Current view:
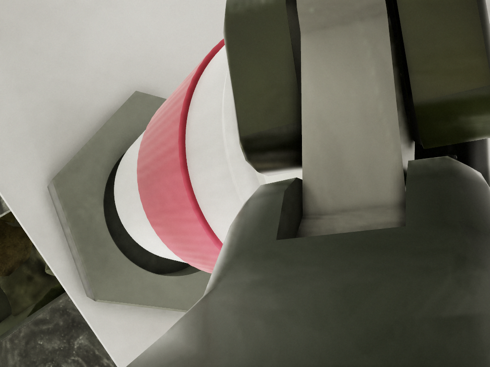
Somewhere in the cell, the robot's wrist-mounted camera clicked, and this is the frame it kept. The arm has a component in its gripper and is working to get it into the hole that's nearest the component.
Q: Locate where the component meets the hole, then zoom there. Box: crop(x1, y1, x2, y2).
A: crop(10, 50, 290, 330)
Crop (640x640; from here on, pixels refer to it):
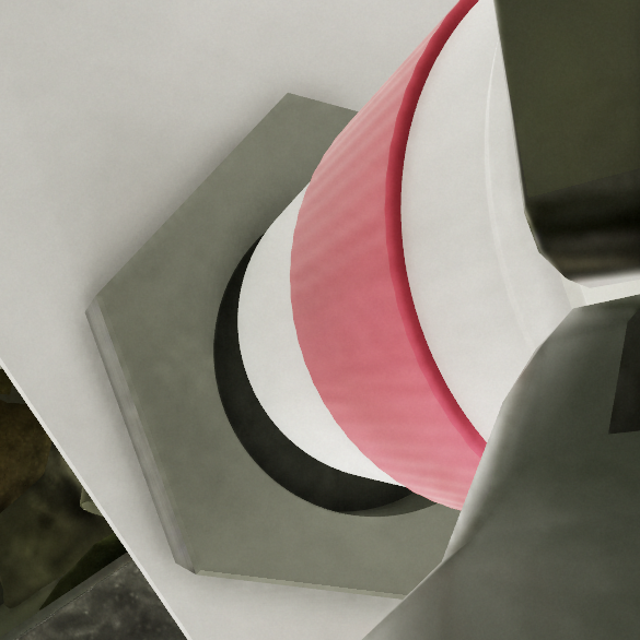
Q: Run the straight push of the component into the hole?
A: Not yet. Tilt the component's back end 3° towards the camera, pivoting on its leading end. Shift the component 5.1 mm down in the image and 3.1 mm towards the camera. Then push it straight in.
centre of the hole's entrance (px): (380, 351)
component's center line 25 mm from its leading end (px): (431, 311)
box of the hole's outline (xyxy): [213, 190, 529, 515]
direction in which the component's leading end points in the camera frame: [-0.44, 0.12, 0.89]
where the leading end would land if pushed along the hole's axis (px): (386, 325)
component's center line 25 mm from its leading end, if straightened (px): (426, 312)
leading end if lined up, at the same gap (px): (383, 350)
